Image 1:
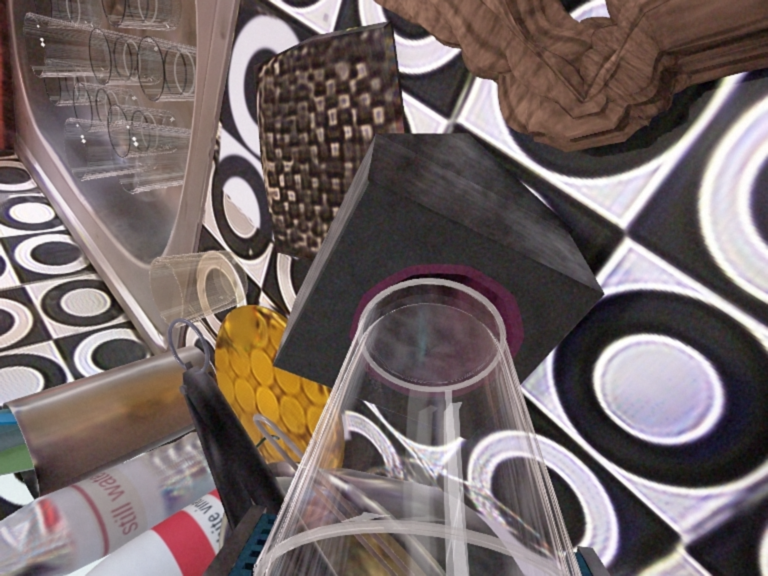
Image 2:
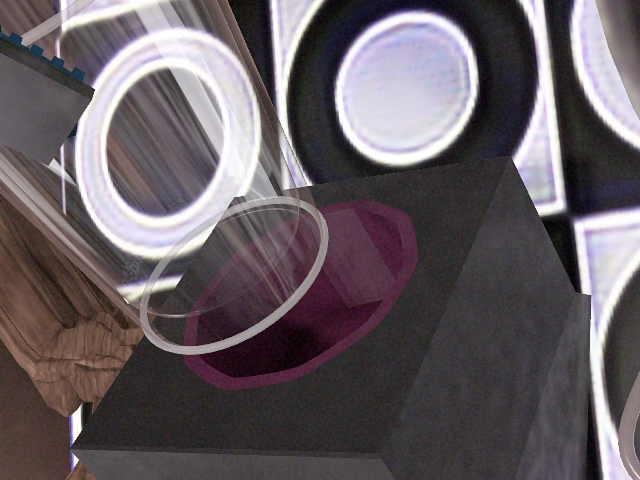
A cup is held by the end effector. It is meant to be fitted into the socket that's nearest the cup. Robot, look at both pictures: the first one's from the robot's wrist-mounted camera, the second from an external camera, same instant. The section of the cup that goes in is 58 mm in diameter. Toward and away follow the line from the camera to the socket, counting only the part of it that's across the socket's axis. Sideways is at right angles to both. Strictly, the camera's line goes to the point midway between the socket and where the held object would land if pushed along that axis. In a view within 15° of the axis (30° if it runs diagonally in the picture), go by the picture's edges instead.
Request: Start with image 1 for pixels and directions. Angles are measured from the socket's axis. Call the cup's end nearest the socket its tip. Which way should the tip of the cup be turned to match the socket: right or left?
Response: Left
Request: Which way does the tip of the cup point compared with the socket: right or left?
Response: Right
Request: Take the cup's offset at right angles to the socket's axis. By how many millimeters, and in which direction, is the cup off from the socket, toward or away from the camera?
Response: 10.7 mm toward the camera
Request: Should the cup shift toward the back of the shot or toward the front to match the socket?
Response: Toward the back
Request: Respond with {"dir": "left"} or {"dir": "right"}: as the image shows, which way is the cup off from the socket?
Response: {"dir": "left"}
